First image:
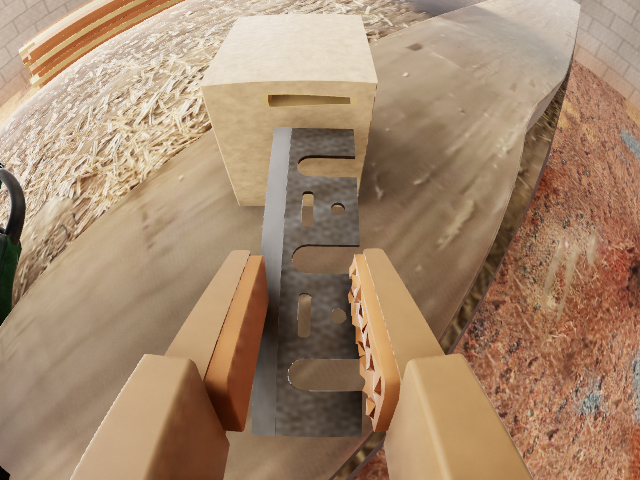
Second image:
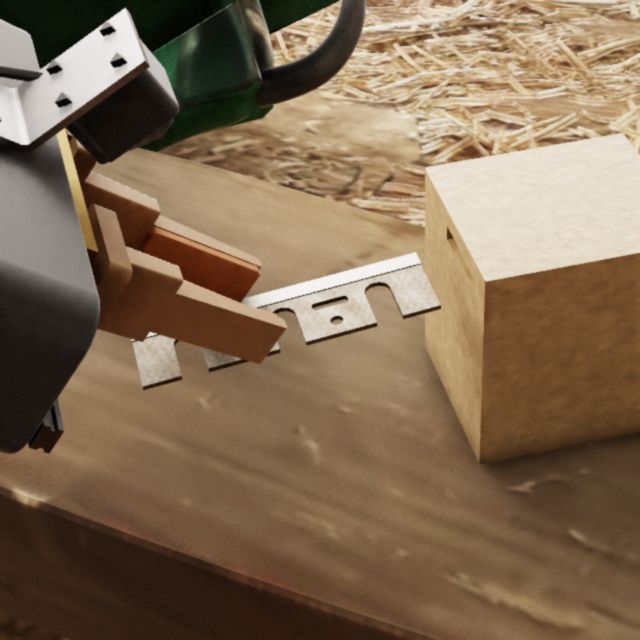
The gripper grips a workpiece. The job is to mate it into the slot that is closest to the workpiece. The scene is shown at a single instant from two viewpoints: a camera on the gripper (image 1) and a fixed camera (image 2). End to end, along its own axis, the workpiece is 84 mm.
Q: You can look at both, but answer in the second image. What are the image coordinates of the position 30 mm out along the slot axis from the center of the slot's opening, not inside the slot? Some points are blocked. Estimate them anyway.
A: (357, 278)

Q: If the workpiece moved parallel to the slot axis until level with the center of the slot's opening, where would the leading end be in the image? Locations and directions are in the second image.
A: (462, 274)

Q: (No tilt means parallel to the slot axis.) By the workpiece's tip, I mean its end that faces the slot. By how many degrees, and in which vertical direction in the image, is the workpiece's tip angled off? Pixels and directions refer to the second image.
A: 5° up

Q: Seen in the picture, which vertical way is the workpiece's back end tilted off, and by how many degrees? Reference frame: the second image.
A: Down, 5°

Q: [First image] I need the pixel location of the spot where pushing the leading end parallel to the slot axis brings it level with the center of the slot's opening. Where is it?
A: (314, 110)

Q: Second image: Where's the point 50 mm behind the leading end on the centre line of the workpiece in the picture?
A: (256, 327)

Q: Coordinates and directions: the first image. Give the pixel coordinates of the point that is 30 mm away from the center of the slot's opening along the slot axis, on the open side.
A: (304, 168)

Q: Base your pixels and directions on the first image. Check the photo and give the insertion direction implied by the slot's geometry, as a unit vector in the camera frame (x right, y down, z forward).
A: [0.01, -0.88, 0.48]

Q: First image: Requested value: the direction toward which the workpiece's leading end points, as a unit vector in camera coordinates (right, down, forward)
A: [0.01, -0.92, 0.38]

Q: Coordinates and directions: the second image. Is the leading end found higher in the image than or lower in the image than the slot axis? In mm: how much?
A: Lower, 4.3 mm

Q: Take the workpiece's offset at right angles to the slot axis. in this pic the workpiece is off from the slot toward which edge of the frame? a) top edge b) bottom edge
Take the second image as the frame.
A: b

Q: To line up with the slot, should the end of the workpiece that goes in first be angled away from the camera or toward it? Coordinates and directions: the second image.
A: away

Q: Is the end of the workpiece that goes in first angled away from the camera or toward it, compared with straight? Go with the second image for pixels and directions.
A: toward

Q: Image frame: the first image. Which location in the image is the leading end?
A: (313, 129)

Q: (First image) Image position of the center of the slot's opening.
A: (309, 100)

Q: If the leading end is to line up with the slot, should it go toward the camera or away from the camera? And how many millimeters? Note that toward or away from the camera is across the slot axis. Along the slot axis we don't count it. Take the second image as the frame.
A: Toward, 1.3 mm

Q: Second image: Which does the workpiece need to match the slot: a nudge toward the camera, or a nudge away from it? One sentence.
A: It needs a nudge toward the camera.

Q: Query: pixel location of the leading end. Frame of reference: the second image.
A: (428, 280)

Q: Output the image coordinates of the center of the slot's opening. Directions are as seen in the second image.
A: (460, 259)
